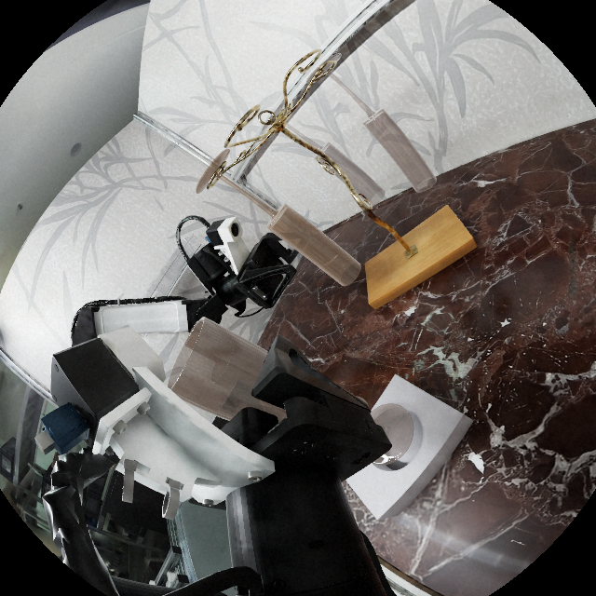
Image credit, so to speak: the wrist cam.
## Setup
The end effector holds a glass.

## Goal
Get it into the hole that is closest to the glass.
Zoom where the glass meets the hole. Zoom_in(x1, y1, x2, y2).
zoom_in(150, 230, 500, 580)
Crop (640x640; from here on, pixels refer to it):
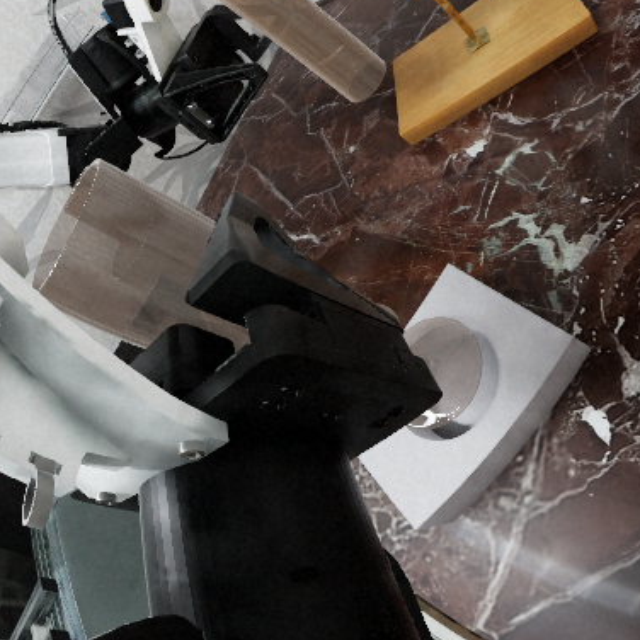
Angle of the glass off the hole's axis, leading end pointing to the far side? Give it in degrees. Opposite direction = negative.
1
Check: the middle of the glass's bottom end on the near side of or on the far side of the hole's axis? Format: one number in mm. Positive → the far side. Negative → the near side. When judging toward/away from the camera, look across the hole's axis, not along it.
4.9
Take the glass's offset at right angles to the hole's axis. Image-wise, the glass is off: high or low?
High
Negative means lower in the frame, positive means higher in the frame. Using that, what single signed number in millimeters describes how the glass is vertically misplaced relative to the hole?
+3.0 mm
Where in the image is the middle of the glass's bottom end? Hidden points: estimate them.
[430, 372]
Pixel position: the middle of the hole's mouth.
[443, 381]
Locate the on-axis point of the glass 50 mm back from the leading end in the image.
[378, 358]
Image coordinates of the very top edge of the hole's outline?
[462, 324]
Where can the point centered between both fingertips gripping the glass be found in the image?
[205, 248]
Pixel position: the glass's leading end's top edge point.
[447, 318]
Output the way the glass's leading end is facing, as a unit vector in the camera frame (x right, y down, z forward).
[0.76, 0.52, 0.40]
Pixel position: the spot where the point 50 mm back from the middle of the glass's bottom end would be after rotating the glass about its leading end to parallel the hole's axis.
[377, 357]
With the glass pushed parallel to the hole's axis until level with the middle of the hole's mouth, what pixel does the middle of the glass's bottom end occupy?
[438, 375]
